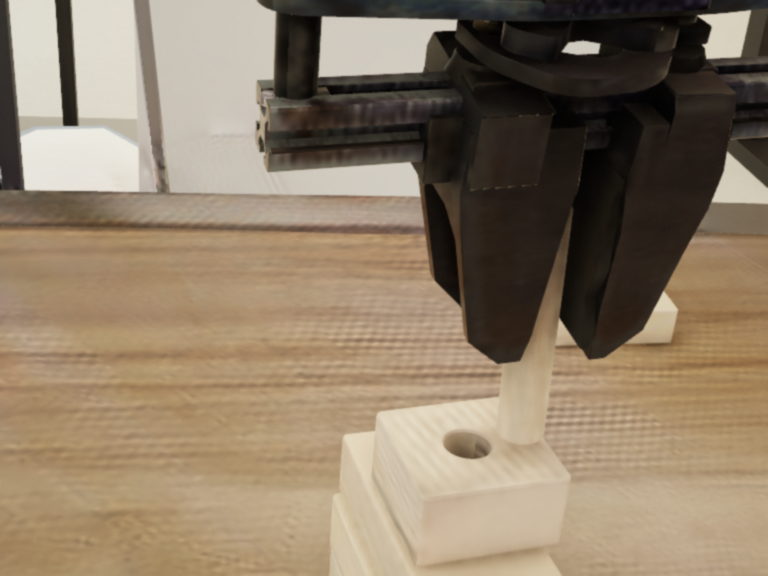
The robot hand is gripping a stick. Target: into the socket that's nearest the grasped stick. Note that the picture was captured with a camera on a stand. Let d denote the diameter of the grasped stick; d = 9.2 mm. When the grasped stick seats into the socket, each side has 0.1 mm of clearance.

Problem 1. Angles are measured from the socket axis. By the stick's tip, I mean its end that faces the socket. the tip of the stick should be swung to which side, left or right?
left
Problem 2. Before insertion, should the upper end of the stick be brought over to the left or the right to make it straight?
right
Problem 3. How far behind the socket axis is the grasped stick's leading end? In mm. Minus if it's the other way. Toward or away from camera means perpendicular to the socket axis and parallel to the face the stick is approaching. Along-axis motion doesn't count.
-0.3
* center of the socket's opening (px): (467, 442)
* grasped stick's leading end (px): (519, 431)
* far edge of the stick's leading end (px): (521, 418)
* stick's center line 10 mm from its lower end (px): (524, 388)
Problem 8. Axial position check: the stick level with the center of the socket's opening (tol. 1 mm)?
no
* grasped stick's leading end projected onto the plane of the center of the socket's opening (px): (516, 450)
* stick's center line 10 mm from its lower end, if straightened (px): (526, 388)
